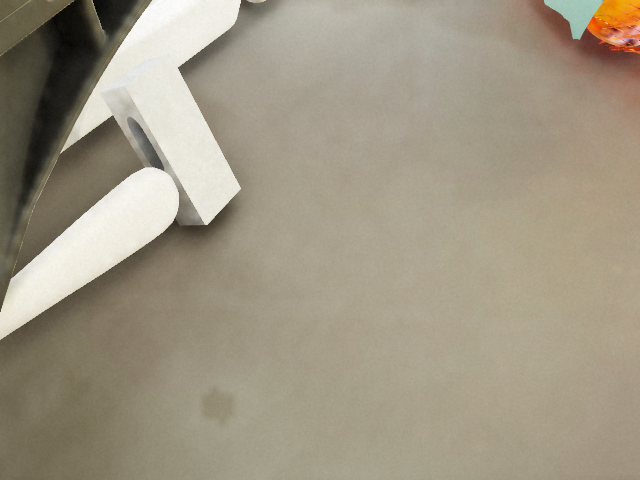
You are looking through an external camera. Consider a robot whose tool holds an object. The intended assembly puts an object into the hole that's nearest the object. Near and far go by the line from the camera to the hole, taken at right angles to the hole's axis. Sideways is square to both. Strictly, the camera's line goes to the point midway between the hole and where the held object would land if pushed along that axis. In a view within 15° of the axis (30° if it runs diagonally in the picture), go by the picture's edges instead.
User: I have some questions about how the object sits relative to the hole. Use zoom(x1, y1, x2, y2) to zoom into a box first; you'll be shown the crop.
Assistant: zoom(10, 30, 360, 380)
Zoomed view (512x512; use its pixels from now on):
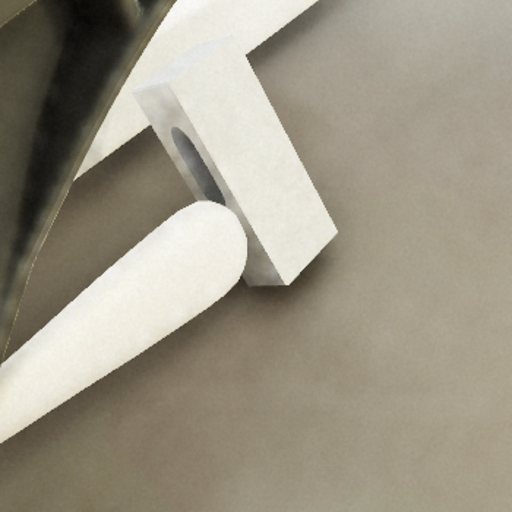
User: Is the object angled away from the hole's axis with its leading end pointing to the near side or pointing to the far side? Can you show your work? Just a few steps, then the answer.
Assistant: If it were straight, the object would be seen about 56° from end-on
It's seen about 54° from end-on
Its tail end leans 56 - 54 = 2° to the near side, so its leading end points to the far side
=> Far side
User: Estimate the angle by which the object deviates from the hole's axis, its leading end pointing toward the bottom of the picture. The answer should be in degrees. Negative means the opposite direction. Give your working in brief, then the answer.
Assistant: Leading end at (239, 225)
50 mm back along its center line: (69, 355)
If it were straight, that would be at (82, 374)
The difference has a component of 22.7 px toward the top of the picture
At about 5.39 px/mm, that's 22.7 / 5.39 = 4.2 mm
Its tail end leans asin(4.2 / 50) = 5° that way, so its leading end points toward the bottom of the picture
=> 5
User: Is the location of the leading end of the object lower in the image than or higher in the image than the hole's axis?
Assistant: Lower
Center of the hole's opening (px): (199, 170)
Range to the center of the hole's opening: 21.9 cm
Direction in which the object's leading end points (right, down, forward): [0.49, -0.55, 0.67]
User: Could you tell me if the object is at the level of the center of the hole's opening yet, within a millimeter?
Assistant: Yes
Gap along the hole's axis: 0.7 mm
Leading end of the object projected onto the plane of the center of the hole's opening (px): (241, 223)
